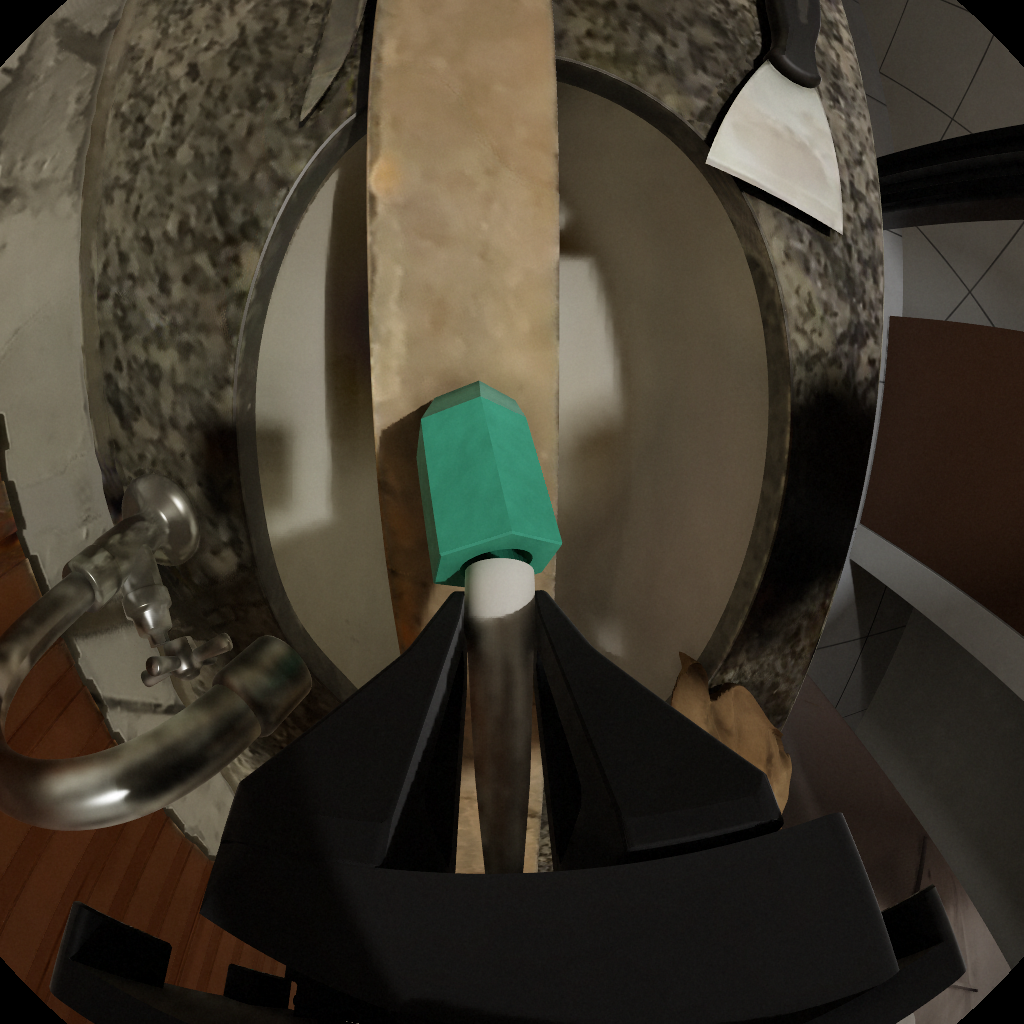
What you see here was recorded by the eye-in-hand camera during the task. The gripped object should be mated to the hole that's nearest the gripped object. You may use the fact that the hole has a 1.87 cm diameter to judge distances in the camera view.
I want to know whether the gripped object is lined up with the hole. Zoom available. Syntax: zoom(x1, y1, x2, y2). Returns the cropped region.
zoom(340, 510, 720, 890)
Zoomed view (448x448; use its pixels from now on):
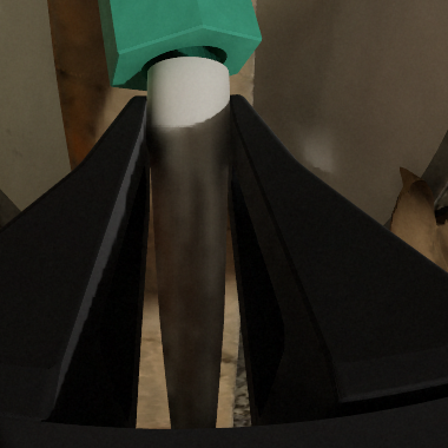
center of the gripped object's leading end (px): (188, 74)
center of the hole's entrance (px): (184, 65)
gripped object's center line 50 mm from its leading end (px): (191, 324)
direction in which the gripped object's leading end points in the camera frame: [-0.02, -0.85, 0.53]
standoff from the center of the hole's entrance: 3.1 mm
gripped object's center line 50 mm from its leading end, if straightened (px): (242, 317)
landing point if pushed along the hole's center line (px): (185, 61)
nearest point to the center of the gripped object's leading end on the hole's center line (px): (187, 78)

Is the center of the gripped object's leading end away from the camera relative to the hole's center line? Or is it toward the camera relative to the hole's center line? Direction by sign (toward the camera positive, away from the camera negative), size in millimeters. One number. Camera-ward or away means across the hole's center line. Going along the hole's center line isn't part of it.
2.2

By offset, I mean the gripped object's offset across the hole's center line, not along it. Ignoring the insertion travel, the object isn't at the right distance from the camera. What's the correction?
Move it farther from the camera.

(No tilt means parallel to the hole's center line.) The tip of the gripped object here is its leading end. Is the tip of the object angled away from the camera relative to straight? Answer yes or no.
yes

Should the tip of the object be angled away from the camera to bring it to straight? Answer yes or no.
no
